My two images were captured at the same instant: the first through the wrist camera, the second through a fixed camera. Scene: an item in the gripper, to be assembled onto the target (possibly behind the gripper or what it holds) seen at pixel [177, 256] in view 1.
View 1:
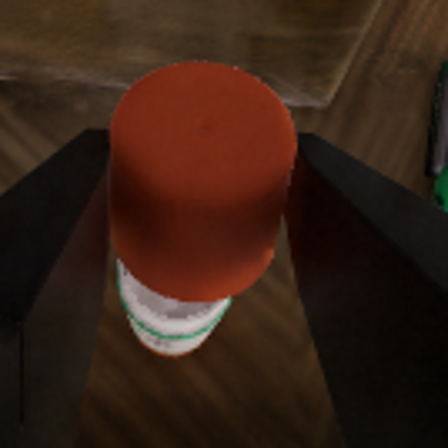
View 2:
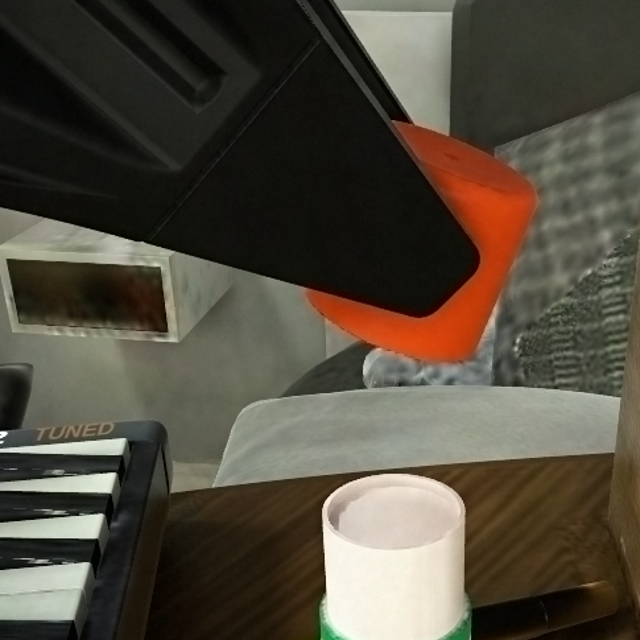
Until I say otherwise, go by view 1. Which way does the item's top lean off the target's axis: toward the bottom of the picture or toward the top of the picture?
Up
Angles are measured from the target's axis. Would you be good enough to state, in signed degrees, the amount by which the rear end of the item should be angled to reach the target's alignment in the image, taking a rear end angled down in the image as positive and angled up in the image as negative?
+20.8°
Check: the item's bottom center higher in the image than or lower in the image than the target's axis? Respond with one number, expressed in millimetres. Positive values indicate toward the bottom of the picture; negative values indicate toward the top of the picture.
0
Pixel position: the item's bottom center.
(193, 221)
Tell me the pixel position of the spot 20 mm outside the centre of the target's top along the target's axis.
(179, 237)
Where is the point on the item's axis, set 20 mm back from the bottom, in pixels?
(202, 139)
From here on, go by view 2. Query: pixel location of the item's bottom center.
(390, 315)
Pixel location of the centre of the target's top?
(393, 509)
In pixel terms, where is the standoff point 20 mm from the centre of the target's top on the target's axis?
(391, 396)
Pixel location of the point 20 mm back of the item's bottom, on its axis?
(442, 179)
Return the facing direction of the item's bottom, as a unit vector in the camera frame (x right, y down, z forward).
[-0.35, 0.80, 0.49]
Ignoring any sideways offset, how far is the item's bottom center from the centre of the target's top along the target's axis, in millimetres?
33 mm
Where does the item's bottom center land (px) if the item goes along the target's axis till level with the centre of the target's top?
(395, 515)
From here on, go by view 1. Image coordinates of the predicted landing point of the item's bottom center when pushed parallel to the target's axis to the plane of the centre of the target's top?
(187, 256)
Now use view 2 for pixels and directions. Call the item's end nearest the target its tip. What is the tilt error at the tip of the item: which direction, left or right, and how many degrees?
Left, 20.9°
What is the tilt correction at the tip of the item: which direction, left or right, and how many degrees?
Right, 20.9°
